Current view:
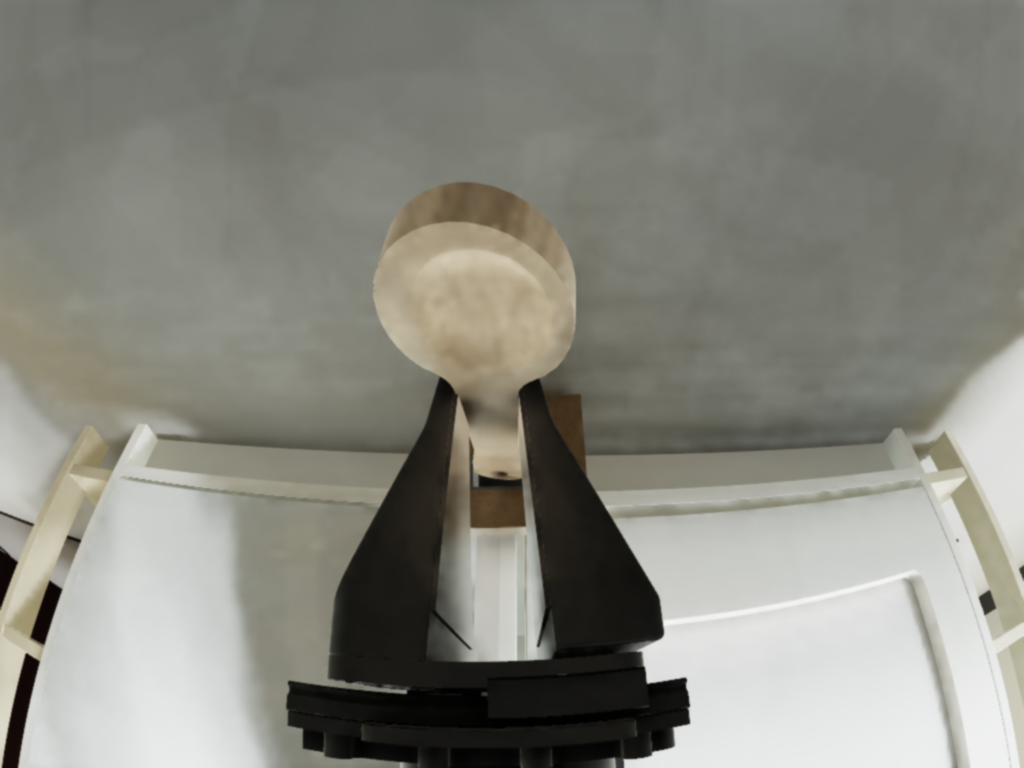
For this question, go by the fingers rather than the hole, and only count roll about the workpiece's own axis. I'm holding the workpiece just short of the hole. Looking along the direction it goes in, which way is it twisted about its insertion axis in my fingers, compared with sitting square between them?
Clockwise
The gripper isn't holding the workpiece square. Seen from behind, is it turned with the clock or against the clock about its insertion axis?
It's turned with the clock.
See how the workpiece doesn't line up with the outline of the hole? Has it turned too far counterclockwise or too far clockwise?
clockwise
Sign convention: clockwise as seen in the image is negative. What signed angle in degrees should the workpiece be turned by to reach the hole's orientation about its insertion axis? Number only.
6
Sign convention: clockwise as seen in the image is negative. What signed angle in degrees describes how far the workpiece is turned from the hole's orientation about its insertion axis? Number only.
-6
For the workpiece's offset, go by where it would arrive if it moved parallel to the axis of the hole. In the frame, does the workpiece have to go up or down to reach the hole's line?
It has to go up in the frame.
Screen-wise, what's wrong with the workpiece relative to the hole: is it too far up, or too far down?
It's too far down on the screen.
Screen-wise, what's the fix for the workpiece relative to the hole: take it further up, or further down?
Take it further up on the screen.
